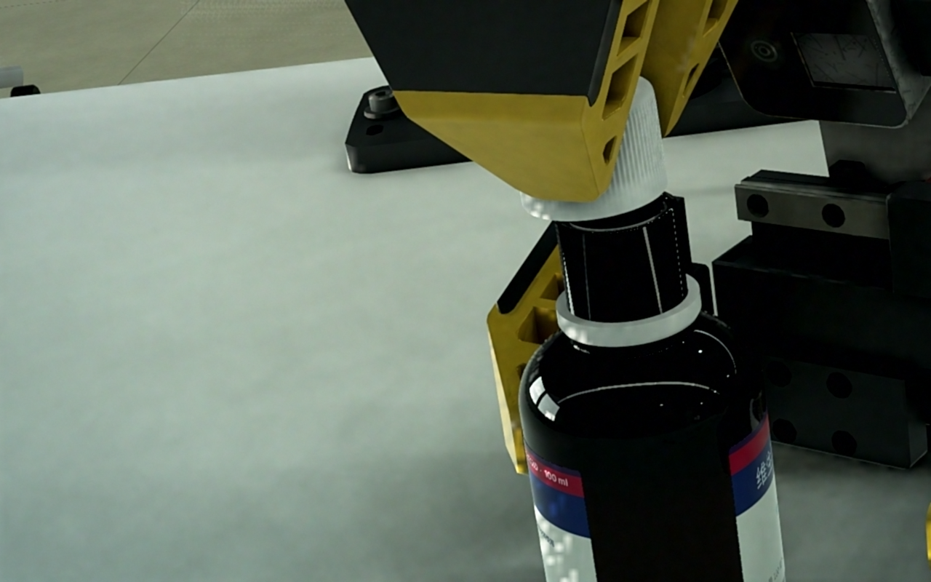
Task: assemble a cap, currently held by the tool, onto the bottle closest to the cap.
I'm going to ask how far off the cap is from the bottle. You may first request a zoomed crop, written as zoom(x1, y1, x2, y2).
zoom(480, 100, 760, 380)
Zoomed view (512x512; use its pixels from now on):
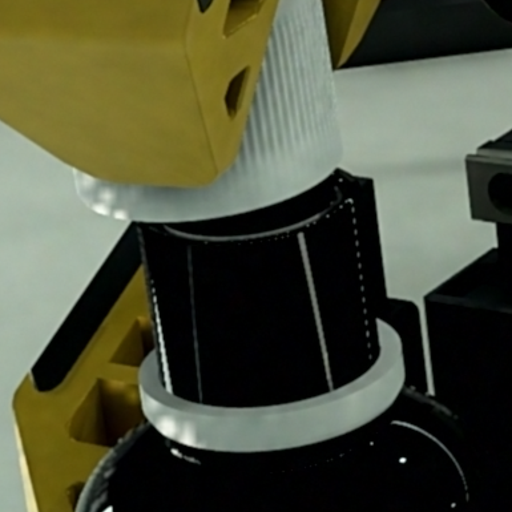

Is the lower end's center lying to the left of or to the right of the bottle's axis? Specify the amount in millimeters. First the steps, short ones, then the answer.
Lower end at (209, 170), bottle at (247, 201)
Gap along the axis ≈ 4.5 mm
Pushed straight on, it lands at (215, 211)
Its miss has a component of 32.9 px to the left
Scale that way ≈ 9.77 px/mm
Offset = 32.9 / 9.77 = 3.4 mm
Answer: left, 3.4 mm

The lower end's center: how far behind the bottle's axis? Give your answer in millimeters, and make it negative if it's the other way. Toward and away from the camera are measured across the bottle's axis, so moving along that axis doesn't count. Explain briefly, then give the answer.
Lower end at (209, 170), bottle at (247, 201)
Gap along the axis ≈ 4.5 mm
Pushed straight on, it lands at (215, 211)
Its miss has a component of 4.9 px toward the viewer
Scale that way ≈ 3.54 px/mm
Offset = 4.9 / 3.54 = 1.4 mm
Answer: -1.4

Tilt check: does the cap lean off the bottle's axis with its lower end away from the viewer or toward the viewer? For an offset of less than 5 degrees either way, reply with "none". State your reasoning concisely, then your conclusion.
If it were straight, the cap would be seen about 69° from end-on
It's seen about 70° from end-on
Its upper end leans 70 - 69 = 1° away from the viewer, so its lower end points toward the viewer
Answer: none

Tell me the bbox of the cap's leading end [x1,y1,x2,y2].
[77, 121, 343, 222]

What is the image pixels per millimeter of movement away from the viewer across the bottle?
3.5

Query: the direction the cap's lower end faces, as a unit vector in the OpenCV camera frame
[0.17, 0.91, 0.38]

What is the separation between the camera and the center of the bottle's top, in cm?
38.9 cm
